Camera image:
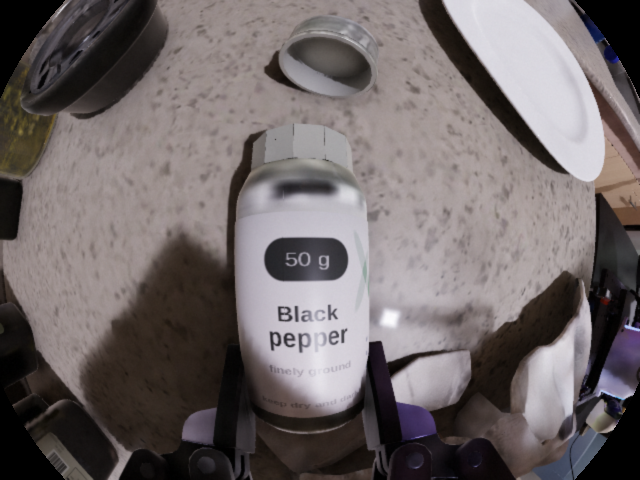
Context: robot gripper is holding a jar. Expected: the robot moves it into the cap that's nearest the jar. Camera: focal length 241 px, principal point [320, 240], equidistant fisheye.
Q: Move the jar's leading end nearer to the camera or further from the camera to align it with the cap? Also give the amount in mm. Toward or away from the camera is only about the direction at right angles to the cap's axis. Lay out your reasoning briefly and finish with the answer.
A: Leading end at [301, 150], cap at [326, 69]
Gap along the axis ≈ 39.2 mm
Pushed straight in, it lands at [325, 75]
Its miss has a component of 6.5 px further from the camera
Scale that way ≈ 1.44 px/mm
Offset = 6.5 / 1.44 = 4.5 mm
Answer: Nearer, 4.5 mm

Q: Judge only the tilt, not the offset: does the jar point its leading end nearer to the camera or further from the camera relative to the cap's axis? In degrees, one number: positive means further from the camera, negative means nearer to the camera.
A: 7

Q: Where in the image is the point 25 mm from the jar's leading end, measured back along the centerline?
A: [301, 214]

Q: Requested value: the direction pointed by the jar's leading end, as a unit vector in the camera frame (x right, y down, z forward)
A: [-0.02, -0.99, 0.13]

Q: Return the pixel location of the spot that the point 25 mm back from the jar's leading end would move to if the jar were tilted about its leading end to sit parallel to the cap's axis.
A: [284, 214]
